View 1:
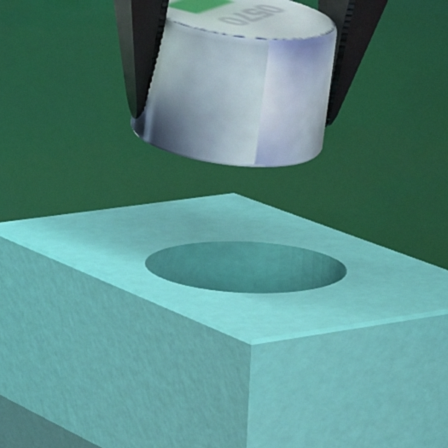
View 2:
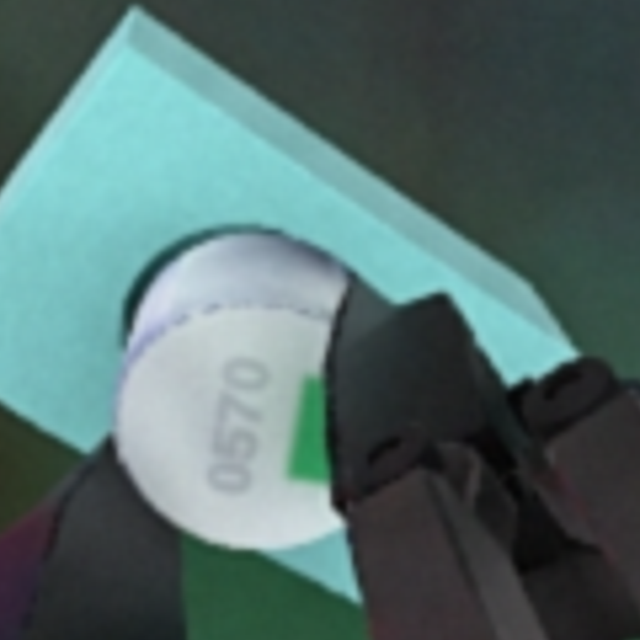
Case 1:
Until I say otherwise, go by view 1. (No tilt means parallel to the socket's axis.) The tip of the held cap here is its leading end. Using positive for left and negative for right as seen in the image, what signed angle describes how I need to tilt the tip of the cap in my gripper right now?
-5°
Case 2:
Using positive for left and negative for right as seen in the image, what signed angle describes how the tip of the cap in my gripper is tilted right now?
5°
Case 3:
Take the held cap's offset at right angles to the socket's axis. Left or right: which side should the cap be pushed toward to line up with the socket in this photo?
right
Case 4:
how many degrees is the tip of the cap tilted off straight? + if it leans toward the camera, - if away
-4°
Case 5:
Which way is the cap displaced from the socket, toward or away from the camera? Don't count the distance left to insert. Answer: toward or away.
toward
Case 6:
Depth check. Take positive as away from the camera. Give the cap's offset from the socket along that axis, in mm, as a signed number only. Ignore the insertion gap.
-8.4
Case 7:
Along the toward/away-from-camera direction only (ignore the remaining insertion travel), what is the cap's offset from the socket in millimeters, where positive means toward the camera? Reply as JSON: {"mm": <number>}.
{"mm": 8.4}
